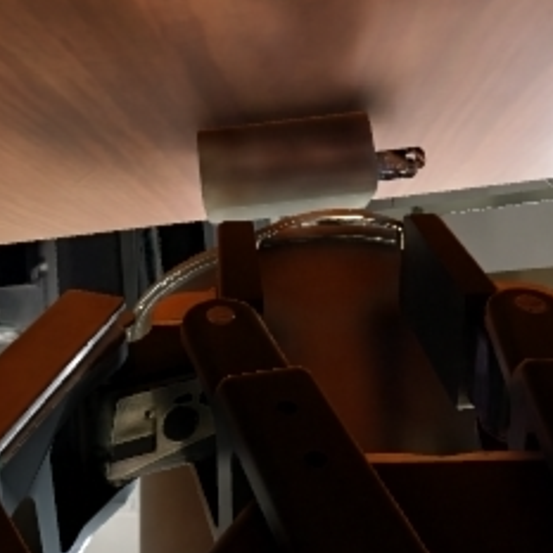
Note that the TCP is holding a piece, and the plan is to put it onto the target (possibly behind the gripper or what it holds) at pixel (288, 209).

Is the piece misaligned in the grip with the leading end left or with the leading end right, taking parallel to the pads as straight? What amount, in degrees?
left, 1°
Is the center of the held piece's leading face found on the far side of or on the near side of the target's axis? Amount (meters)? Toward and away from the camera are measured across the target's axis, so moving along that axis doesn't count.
Hard to tell from this view: probably between 0.0170 m to the near side and 0.0010 m to the far side. I'd look again from closer, or from another side.
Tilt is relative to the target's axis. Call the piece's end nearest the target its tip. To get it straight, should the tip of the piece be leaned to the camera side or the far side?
Lean it 28° to the camera side.
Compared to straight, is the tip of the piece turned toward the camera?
No
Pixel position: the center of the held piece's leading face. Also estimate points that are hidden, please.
[303, 330]
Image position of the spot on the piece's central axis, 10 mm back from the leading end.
[308, 364]
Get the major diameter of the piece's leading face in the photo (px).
361 px
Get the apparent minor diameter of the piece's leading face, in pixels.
181 px
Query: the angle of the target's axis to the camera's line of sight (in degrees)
81°
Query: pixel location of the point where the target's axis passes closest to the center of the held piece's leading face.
[303, 330]
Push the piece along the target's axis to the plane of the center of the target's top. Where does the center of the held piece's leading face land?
[287, 207]
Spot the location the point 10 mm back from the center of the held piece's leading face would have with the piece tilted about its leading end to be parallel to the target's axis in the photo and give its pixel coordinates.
[308, 368]
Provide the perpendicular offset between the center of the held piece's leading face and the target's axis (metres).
0.0046 m
